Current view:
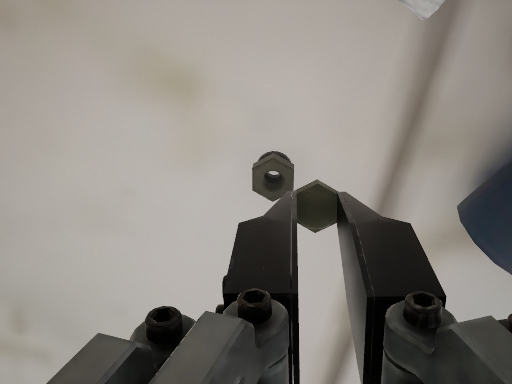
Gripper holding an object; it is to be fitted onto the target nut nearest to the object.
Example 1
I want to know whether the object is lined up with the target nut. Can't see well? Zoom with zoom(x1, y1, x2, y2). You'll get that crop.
zoom(210, 80, 440, 310)
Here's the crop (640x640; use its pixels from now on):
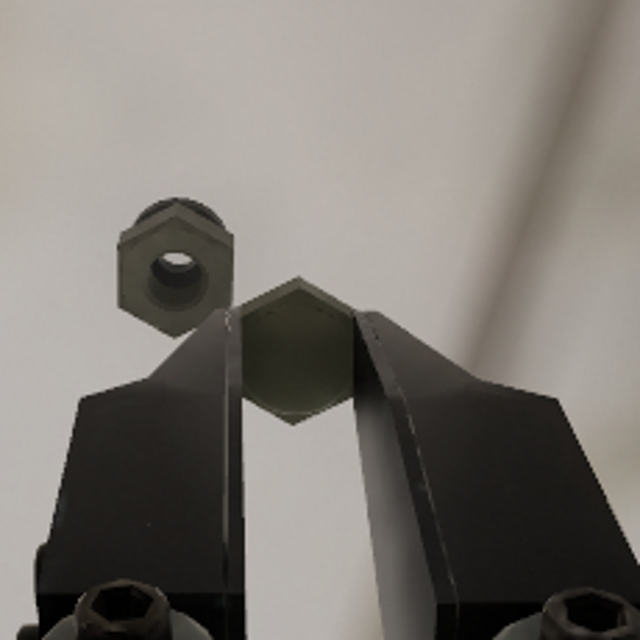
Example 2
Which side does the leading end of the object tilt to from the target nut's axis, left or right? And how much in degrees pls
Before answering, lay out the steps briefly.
Leading end at (294, 342)
10 mm back along its center line: (299, 383)
If it were straight, that would be at (296, 385)
The difference has a component of 2.6 px right
At about 10.57 px/mm, that's 2.6 / 10.57 = 0.2 mm
Its back end leans asin(0.2 / 10) = 1° that way, so its leading end points left
Answer: 1° left
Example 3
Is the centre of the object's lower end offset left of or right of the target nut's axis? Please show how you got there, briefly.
Leading end at (294, 342), target nut at (175, 280)
Gap along the axis ≈ 24.5 mm
Pushed straight on, it lands at (289, 258)
Its miss has a component of 113.4 px right
Scale that way ≈ 8.39 px/mm
Offset = 113.4 / 8.39 = 13.5 mm
Answer: Right
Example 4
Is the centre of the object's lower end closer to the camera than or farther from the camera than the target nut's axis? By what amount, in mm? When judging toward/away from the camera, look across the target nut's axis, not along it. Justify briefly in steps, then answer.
Leading end at (294, 342), target nut at (175, 280)
Gap along the axis ≈ 24.5 mm
Pushed straight on, it lands at (289, 258)
Its miss has a component of 27.8 px closer to the camera
Scale that way ≈ 7.82 px/mm
Offset = 27.8 / 7.82 = 3.6 mm
Answer: 3.6 mm closer
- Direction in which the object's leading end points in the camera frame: [0.07, -0.36, 0.93]
